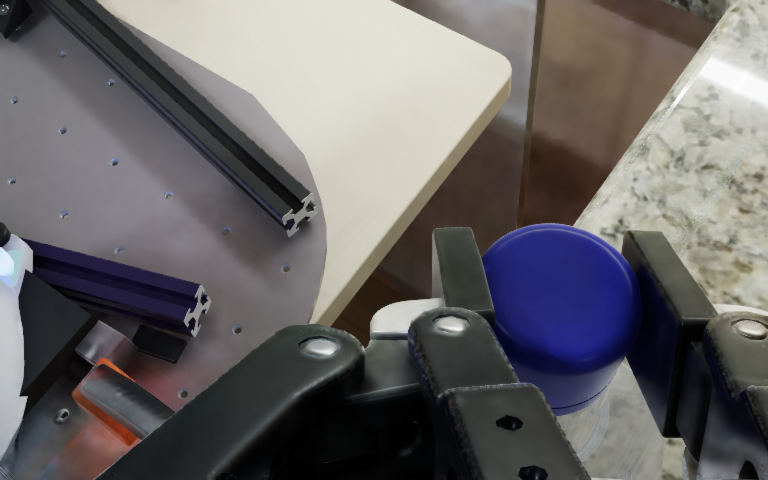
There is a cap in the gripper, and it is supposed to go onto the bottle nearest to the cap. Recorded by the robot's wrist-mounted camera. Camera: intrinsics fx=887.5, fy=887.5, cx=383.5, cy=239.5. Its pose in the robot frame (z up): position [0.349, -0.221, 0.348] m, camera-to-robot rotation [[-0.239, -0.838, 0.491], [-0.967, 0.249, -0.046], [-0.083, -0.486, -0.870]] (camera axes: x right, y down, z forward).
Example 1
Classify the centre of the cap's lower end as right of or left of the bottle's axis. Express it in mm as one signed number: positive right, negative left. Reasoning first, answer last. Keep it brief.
Leading end at (539, 344), bottle at (546, 370)
Gap along the axis ≈ 8.3 mm
Pushed straight on, it lands at (536, 360)
Its miss has a component of 11.5 px left
Scale that way ≈ 5.06 px/mm
Offset = 11.5 / 5.06 = 2.3 mm
Answer: -2.3
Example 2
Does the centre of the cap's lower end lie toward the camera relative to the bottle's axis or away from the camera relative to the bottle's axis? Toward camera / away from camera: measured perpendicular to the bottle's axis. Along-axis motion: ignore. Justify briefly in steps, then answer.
Leading end at (539, 344), bottle at (546, 370)
Gap along the axis ≈ 8.3 mm
Pushed straight on, it lands at (536, 360)
Its miss has a component of 8.0 px away from the camera
Scale that way ≈ 4.64 px/mm
Offset = 8.0 / 4.64 = 1.7 mm
Answer: Away
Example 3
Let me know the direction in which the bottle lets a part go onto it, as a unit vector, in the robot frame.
[0.00, 0.00, -1.00]
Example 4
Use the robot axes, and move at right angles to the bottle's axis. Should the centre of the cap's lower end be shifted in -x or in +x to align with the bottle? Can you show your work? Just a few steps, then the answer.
Move right ≈ 2.3 mm, along [-0.49, -0.87, 0.00]
Move away from the camera ≈ -1.7 mm, along [0.87, -0.49, 0.00]
x: 2.3 × -0.49 + -1.7 × 0.87 = -2.6 mm
Answer: -x
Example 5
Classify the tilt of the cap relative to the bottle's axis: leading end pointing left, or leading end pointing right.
Left
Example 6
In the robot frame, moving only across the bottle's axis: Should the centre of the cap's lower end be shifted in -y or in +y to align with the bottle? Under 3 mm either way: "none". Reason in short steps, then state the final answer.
Move right ≈ 2.3 mm, along [-0.49, -0.87, 0.00]
Move away from the camera ≈ -1.7 mm, along [0.87, -0.49, 0.00]
y: 2.3 × -0.87 + -1.7 × -0.49 = -1.2 mm
Answer: none
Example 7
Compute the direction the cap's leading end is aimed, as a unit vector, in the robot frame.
[-0.04, 0.11, -0.99]
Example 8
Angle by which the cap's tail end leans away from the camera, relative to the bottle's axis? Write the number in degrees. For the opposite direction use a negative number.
5
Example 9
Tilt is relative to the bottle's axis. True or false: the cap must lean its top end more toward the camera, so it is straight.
True
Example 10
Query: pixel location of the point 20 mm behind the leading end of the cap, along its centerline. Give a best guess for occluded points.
(557, 293)
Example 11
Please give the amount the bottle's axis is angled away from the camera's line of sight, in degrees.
21°
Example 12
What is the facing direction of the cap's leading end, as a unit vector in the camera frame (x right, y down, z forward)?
[-0.01, 0.55, 0.84]
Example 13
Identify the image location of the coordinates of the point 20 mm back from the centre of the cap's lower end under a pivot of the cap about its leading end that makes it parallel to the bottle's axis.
(547, 300)
